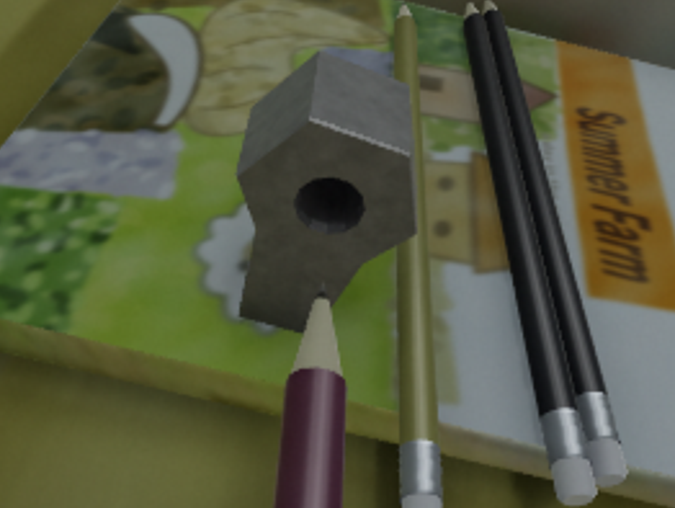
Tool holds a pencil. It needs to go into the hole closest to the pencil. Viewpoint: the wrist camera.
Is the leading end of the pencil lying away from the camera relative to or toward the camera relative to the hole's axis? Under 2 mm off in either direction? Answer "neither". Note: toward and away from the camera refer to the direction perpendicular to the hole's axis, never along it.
Toward
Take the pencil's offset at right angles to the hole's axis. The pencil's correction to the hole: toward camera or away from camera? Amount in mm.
Away from camera, 3.7 mm.
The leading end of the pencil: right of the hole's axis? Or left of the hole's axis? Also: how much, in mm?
Right, 0.2 mm
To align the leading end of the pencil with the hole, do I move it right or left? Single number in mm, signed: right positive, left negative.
-0.2
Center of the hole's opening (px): (329, 206)
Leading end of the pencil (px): (323, 280)
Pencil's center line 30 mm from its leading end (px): (309, 484)
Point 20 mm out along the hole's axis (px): (320, 300)
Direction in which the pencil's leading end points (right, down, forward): [0.05, -0.83, 0.56]
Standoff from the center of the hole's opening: 19.6 mm
